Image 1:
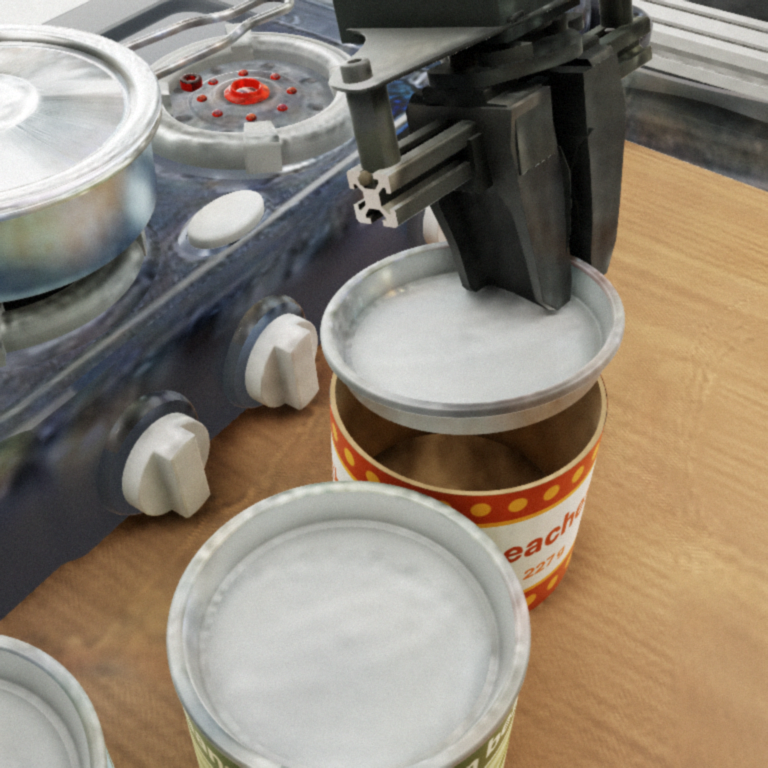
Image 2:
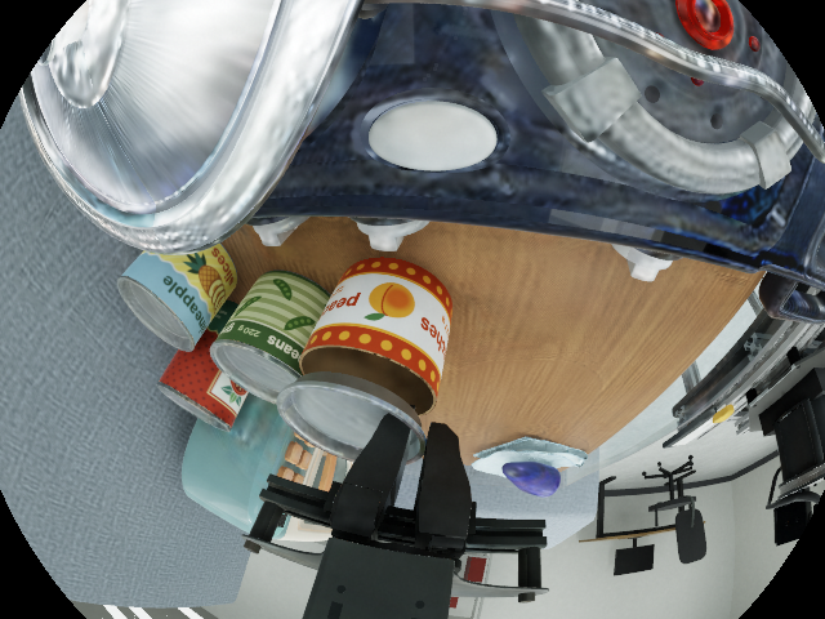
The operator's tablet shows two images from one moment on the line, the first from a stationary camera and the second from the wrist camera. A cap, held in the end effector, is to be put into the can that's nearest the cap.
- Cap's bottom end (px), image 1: (471, 348)
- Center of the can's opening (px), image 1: (467, 390)
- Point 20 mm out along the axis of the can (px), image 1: (473, 326)
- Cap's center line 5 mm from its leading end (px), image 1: (470, 330)
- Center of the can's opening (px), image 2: (365, 387)
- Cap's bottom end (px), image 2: (354, 416)
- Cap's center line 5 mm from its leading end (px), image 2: (351, 425)
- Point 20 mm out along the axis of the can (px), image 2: (352, 427)
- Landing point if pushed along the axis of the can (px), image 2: (363, 387)
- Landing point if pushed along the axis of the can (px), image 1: (467, 393)

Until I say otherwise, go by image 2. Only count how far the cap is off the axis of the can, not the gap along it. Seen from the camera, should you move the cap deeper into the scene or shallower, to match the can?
Shallower

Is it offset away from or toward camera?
Away

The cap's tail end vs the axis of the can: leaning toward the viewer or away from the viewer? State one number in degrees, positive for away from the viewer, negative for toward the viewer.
-9

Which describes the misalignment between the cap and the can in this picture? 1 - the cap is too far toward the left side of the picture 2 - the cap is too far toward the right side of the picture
1
